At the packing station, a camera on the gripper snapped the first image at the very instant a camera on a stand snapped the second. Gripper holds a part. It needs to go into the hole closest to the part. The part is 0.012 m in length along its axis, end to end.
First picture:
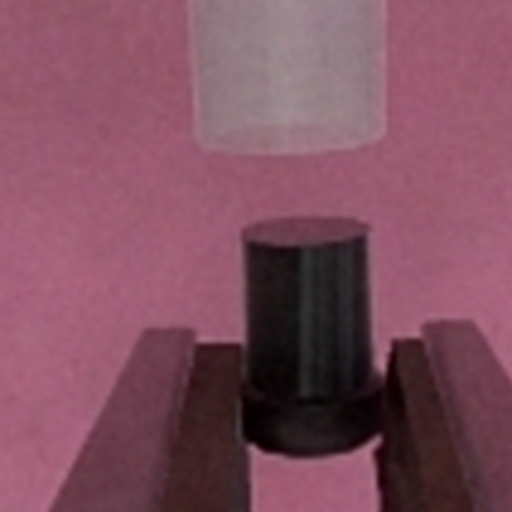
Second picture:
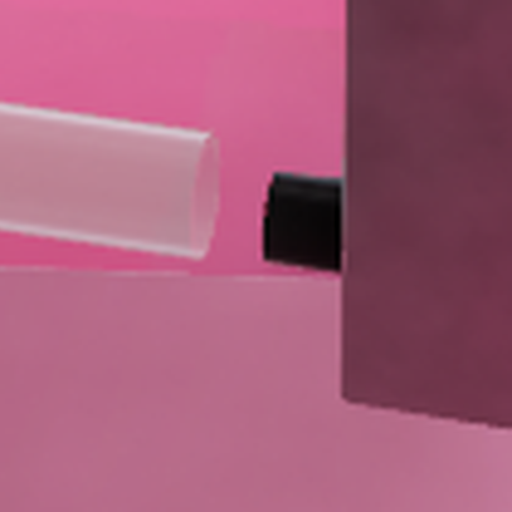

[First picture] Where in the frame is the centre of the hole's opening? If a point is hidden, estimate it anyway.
(289, 136)
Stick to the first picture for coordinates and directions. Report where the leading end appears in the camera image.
(304, 229)
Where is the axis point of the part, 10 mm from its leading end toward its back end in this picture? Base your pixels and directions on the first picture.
(310, 405)
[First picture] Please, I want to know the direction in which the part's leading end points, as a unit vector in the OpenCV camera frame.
[-0.05, -0.89, -0.45]
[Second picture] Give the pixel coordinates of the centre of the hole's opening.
(205, 196)
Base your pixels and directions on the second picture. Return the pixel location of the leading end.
(272, 217)
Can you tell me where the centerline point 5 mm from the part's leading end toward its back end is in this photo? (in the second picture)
(335, 225)
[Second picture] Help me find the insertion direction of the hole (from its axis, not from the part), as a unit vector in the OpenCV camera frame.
[-0.99, -0.15, 0.07]
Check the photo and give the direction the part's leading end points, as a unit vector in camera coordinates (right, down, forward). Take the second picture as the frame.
[-0.99, -0.14, 0.07]
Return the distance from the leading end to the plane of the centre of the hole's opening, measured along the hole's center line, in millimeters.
5
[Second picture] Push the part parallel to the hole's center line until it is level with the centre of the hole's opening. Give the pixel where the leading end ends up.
(208, 208)
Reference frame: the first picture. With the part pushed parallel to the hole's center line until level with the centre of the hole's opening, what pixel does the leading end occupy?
(302, 131)
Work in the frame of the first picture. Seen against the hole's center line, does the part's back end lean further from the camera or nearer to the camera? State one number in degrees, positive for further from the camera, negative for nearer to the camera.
-1
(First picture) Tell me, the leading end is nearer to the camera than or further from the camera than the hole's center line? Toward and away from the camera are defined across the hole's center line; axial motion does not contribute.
Further
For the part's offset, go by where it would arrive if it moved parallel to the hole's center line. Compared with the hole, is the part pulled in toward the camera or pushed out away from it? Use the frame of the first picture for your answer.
Pushed out
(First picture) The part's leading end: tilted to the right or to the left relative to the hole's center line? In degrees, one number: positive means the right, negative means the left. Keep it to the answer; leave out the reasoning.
-1
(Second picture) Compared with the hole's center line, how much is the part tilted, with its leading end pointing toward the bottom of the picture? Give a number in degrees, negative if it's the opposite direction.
+1
